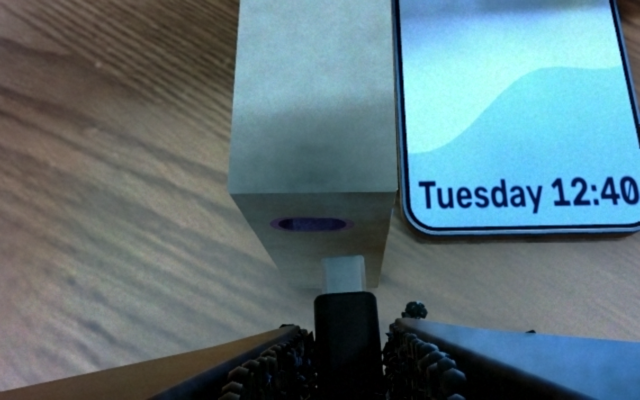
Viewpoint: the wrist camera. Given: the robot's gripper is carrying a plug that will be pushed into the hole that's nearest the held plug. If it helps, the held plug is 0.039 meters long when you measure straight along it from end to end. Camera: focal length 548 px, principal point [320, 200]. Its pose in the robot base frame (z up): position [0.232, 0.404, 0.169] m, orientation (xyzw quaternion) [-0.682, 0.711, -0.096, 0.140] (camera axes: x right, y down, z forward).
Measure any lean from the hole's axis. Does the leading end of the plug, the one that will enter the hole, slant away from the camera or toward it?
away
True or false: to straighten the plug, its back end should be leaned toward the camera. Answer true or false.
false
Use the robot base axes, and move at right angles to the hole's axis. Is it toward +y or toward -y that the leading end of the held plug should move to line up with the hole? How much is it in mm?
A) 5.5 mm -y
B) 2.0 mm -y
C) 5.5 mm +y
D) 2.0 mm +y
C
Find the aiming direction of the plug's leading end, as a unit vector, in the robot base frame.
[1.00, 0.03, -0.10]
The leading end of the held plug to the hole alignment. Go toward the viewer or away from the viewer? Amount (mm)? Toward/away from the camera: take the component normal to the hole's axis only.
Toward, 3.1 mm
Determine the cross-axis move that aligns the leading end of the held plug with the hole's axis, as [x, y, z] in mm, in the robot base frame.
[0.2, 5.5, 3.4]
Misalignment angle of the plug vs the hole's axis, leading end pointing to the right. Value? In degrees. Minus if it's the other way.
-3.5
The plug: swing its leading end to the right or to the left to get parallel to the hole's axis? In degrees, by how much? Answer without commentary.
Right, 3.5 deg
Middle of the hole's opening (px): [312, 224]
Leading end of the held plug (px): [342, 257]
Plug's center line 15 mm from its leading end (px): [347, 336]
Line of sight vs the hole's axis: 73.4 deg
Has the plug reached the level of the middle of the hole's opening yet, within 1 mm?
No
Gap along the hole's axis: 5.7 mm
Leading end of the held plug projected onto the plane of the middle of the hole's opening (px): [341, 229]
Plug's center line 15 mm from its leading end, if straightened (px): [342, 337]
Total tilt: 6.7 deg
